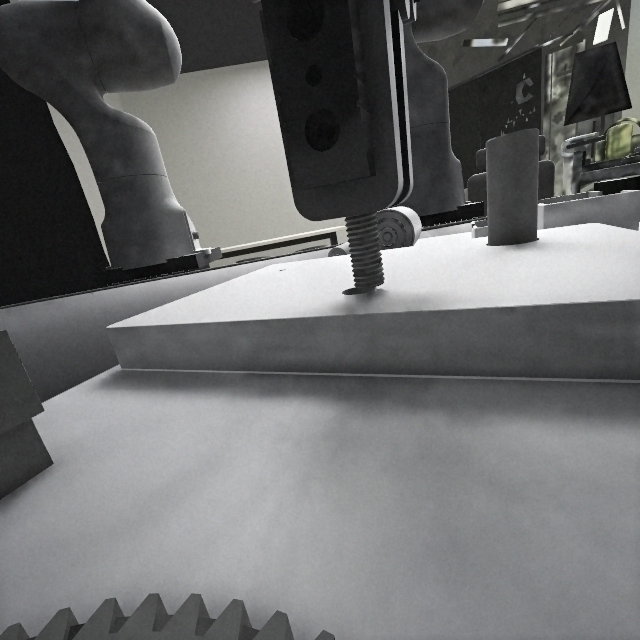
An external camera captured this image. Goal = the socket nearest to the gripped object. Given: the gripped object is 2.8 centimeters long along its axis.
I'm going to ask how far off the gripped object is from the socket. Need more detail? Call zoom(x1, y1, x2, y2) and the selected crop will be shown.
zoom(320, 210, 440, 330)
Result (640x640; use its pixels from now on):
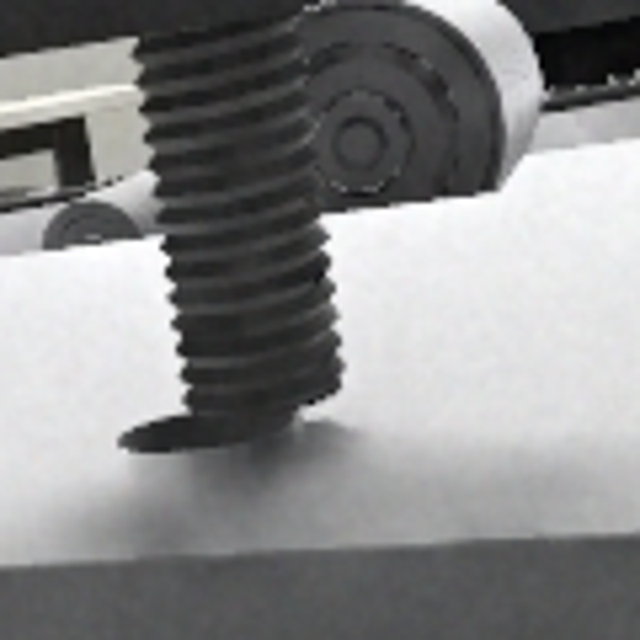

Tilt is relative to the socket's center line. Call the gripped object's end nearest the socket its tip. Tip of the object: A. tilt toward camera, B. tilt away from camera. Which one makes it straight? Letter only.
A

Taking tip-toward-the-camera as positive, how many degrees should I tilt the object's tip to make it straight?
4.3 degrees

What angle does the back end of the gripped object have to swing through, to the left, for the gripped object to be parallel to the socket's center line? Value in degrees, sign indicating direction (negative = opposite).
-0.2

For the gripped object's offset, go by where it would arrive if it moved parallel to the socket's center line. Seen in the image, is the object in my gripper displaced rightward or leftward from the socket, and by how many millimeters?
Rightward, 3 mm

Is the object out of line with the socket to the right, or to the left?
right

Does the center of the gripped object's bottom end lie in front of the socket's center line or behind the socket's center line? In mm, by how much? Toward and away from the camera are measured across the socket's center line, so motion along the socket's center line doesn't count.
in front, 3 mm

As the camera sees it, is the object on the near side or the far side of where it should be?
the near side
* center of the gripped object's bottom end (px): [264, 395]
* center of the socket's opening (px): [204, 426]
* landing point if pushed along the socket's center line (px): [269, 431]
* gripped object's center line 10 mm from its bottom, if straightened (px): [236, 185]
